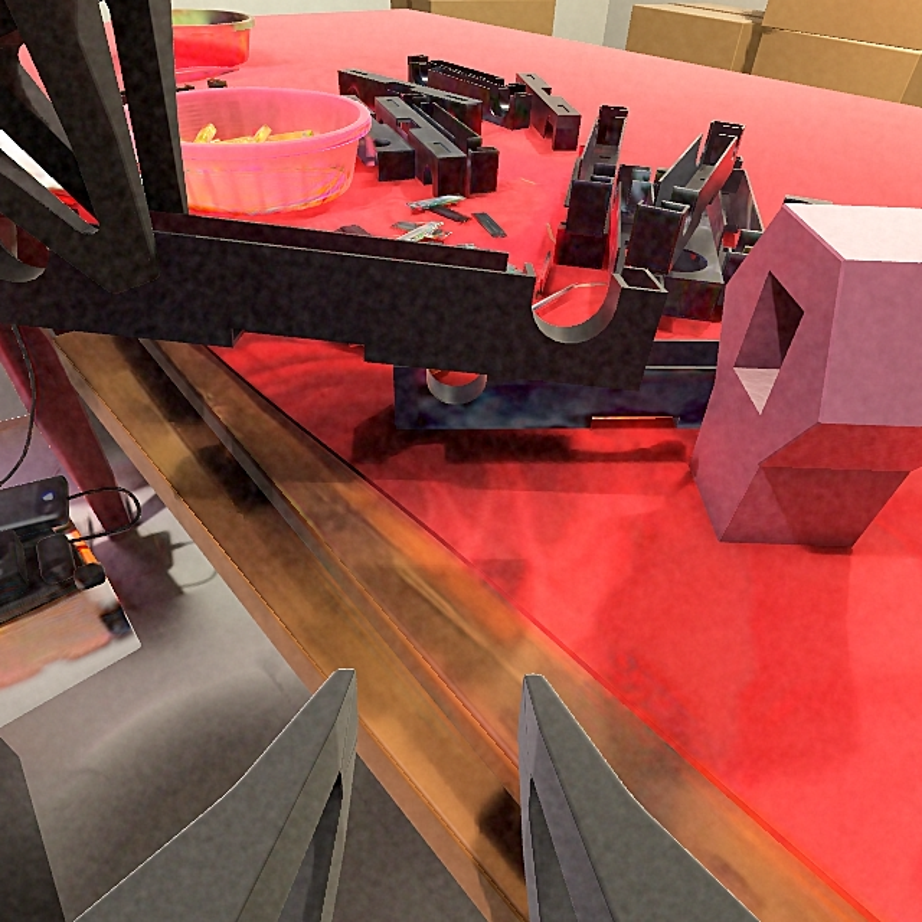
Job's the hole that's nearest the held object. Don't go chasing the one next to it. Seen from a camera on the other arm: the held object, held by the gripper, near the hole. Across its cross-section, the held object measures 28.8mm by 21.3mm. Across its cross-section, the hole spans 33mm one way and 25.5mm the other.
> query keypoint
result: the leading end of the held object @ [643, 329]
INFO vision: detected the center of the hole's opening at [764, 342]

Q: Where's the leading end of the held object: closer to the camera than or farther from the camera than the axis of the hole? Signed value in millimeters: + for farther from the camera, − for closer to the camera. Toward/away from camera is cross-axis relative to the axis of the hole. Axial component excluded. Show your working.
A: Leading end at [643, 329], hole at [764, 342]
Gap along the axis ≈ 35.8 mm
Pushed straight in, it lands at [767, 334]
Its miss has a component of 1.2 px closer to the camera
Scale that way ≈ 1.65 px/mm
Offset = 1.2 / 1.65 = 0.7 mm
So: -0.7
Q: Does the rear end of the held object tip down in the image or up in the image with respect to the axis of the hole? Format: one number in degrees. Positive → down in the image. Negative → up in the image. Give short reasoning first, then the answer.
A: Leading end at [643, 329]
50 mm back along its center line: [470, 310]
If it were straight, that would be at [469, 323]
The difference has a component of 12.9 px up in the image
At about 3.61 px/mm, that's 12.9 / 3.61 = 3.6 mm
Its rear end leans asin(3.6 / 50) = 4° that way, so its leading end points down in the image
So: -4
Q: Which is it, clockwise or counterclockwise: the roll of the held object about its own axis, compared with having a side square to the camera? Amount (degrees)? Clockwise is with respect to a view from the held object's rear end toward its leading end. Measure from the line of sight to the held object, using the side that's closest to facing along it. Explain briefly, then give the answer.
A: Across its leading end, its midline runs from [629, 375] to [657, 280]
Square to the camera, that would run from [634, 379] to [652, 277]
So it's rolled about 19° clockwise
So: clockwise, 19°
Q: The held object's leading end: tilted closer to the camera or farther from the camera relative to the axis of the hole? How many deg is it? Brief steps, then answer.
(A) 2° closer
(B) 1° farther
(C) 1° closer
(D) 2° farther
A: If it were straight, the held object would be seen about 74° from end-on
It's seen about 72° from end-on
Its rear end leans 74 - 72 = 2° closer to the camera, so its leading end points farther from the camera
So: D
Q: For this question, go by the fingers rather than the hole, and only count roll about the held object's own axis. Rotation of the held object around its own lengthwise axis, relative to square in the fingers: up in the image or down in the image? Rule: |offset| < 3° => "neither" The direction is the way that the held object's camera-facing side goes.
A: neither
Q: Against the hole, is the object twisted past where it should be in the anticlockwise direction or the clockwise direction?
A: anticlockwise
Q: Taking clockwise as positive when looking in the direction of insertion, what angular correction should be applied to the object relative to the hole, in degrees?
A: 8°
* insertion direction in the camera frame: [1.00, 0.04, 0.01]
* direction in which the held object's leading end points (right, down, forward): [0.99, 0.10, 0.07]
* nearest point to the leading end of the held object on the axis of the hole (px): [641, 338]
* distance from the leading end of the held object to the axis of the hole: 2.5 mm
